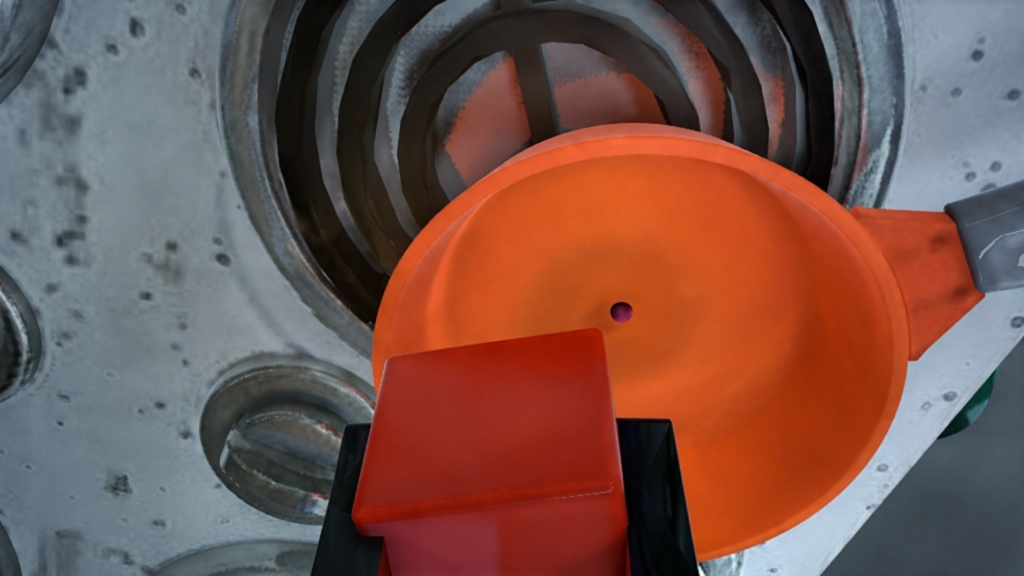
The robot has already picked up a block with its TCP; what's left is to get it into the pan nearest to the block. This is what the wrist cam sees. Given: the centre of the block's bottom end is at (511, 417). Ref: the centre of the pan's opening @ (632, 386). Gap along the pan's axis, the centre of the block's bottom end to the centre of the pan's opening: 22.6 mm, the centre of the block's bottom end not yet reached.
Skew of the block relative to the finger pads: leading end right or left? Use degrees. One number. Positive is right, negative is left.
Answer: 0
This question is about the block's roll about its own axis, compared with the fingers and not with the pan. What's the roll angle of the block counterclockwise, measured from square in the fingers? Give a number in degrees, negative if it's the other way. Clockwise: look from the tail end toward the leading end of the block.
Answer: 8
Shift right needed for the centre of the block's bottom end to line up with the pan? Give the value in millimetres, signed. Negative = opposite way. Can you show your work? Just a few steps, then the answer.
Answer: Leading end at (511, 417), pan at (632, 386)
Gap along the axis ≈ 22.6 mm
Pushed straight in, it lands at (522, 332)
Its miss has a component of 111.3 px left
Scale that way ≈ 5.88 px/mm
Offset = 111.3 / 5.88 = 18.9 mm
=> 18.9
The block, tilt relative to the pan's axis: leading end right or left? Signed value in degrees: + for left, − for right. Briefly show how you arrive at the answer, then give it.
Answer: Leading end at (511, 417)
20 mm back along its center line: (508, 526)
If it were straight, that would be at (497, 519)
The difference has a component of 10.6 px right
At about 7.96 px/mm, that's 10.6 / 7.96 = 1.3 mm
Its tail end leans asin(1.3 / 20) = 4° that way, so its leading end points left
=> 4
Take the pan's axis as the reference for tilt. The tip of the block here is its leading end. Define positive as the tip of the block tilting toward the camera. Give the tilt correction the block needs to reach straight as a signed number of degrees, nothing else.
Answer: -3
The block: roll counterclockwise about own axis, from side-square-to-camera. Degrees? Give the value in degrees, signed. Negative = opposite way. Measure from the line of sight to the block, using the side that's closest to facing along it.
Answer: 12
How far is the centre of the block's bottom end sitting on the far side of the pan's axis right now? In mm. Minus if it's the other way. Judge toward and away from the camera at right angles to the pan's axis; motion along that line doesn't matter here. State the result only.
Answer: -10.4
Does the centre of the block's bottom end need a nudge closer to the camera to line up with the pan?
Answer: no
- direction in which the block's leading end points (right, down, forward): [0.02, -0.55, 0.83]
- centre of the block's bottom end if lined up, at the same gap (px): (638, 477)
